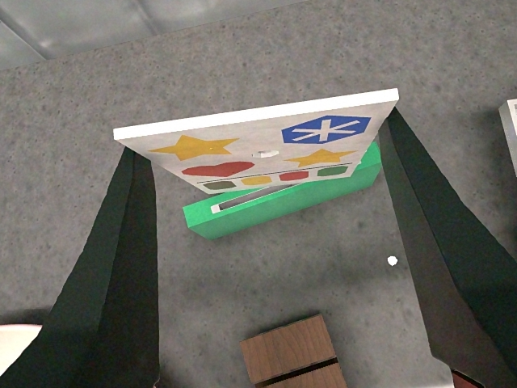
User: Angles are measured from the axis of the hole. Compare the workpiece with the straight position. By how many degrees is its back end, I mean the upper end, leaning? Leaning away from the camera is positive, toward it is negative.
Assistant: -7°

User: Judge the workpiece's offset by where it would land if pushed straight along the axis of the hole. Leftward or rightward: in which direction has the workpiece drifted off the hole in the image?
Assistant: Leftward

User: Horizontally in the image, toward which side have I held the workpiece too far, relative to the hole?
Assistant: The left.

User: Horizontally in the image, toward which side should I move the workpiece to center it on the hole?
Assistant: The right.

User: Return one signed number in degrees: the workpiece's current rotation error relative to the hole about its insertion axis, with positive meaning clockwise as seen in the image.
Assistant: 12

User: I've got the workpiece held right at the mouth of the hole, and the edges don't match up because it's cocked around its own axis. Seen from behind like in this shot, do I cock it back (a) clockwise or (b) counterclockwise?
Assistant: b
